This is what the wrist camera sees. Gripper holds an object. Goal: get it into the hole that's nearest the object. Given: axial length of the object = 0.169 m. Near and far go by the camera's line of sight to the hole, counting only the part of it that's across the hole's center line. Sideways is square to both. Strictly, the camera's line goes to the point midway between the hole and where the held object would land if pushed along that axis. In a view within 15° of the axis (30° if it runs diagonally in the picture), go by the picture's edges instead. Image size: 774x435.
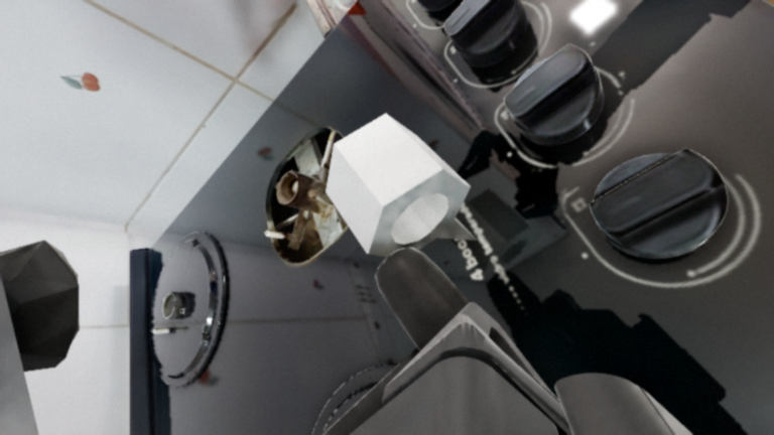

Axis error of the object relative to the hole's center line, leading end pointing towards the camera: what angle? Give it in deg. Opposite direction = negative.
+10.9
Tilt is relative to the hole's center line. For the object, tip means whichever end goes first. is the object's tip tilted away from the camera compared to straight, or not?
no
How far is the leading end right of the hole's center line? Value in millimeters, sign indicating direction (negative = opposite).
-19.8
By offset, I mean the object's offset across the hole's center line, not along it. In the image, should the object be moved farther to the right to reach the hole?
Yes
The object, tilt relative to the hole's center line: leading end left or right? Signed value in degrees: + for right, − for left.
-1.5
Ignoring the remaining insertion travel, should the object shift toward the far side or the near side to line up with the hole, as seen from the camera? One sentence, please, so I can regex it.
It should shift toward the near side.
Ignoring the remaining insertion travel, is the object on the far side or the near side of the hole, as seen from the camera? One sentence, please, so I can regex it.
It is on the far side.
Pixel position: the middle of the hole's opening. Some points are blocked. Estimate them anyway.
(420, 220)
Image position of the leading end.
(391, 258)
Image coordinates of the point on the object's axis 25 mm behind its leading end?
(428, 305)
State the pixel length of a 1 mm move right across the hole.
2.4
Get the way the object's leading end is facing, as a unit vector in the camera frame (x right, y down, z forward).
[-0.59, -0.71, 0.38]
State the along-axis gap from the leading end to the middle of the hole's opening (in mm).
3.9 mm
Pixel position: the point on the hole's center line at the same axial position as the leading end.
(425, 226)
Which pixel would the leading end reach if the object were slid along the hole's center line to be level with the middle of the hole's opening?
(387, 251)
